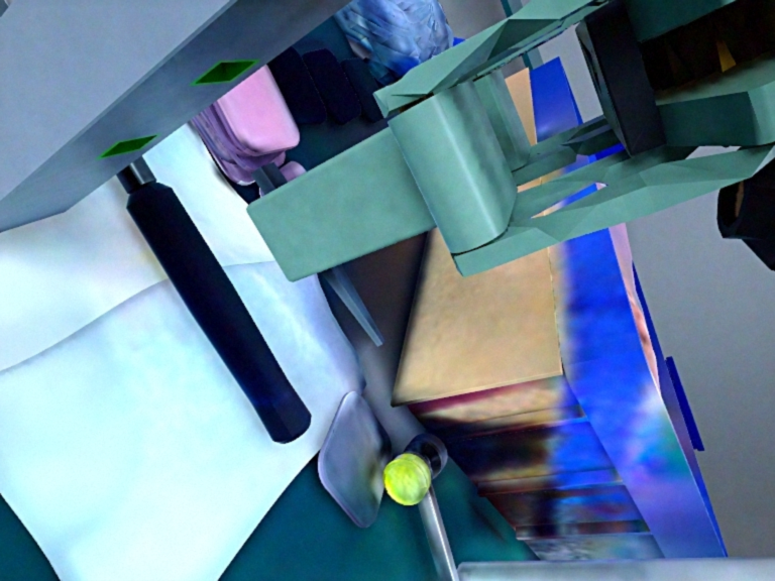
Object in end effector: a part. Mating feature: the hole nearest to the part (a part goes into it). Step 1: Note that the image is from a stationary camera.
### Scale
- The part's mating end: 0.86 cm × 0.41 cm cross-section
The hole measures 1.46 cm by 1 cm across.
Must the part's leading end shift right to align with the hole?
yes
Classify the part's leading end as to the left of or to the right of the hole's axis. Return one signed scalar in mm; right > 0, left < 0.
-4
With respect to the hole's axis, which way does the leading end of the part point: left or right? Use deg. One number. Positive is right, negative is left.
-5
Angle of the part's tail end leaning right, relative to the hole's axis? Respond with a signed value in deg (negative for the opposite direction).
5
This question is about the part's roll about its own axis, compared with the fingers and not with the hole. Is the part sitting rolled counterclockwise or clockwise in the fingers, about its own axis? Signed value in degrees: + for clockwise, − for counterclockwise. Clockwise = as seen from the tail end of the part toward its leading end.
6
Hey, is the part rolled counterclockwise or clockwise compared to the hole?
clockwise
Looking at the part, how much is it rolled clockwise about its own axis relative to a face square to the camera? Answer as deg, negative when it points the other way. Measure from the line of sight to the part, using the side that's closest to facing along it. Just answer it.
-28
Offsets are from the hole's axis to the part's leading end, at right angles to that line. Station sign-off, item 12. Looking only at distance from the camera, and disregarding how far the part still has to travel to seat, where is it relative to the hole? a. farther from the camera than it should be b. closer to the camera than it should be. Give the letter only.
a
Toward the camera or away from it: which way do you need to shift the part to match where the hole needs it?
Toward
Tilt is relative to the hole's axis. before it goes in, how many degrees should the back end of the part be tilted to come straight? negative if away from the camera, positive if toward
-2°
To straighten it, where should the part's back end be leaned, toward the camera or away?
It should be leaned away from the camera.
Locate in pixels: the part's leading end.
(262, 167)
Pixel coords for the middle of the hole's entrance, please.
(225, 72)
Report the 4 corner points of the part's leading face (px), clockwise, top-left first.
(250, 174), (260, 166), (273, 161), (264, 168)
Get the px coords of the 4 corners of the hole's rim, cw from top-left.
(194, 83), (221, 62), (255, 61), (230, 80)
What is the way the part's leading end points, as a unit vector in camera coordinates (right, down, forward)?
[-0.53, -0.81, -0.23]
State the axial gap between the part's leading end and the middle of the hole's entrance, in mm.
24 mm
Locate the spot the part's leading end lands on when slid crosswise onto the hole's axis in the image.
(274, 160)
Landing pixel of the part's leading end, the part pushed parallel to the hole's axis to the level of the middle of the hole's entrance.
(214, 81)
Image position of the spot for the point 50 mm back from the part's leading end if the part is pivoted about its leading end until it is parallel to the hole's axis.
(347, 319)
